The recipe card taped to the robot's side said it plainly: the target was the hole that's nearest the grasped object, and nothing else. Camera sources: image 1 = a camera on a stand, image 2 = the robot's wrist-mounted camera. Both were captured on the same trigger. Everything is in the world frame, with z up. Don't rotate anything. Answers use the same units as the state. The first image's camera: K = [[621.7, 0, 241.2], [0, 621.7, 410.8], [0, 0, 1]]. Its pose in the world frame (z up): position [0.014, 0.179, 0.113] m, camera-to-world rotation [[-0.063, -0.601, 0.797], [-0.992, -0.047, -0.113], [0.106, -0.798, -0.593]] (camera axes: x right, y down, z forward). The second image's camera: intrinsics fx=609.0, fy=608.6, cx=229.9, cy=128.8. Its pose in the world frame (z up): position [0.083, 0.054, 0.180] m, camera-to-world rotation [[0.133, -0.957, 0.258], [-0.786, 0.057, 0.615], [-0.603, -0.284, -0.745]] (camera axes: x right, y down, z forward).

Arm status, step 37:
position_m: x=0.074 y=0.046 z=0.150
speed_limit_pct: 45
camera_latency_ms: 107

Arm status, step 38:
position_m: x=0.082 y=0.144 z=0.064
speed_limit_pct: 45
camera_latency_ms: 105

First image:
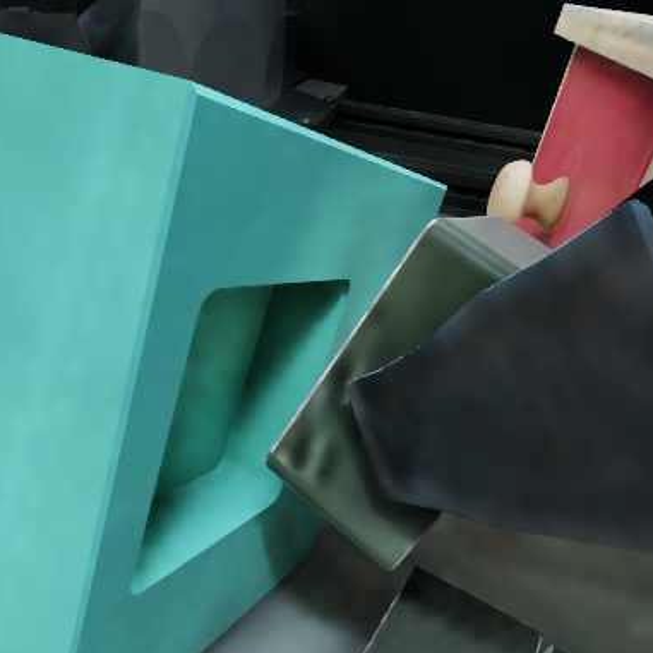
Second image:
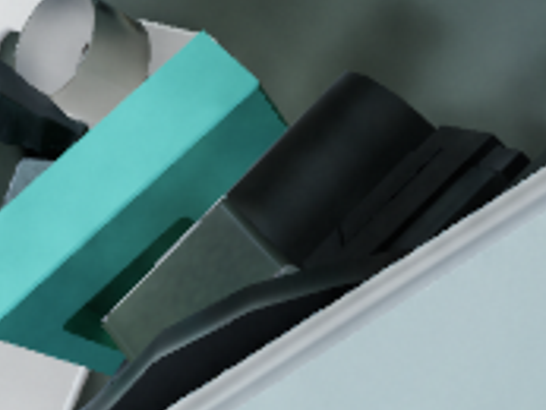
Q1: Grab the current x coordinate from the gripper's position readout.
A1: 0.082
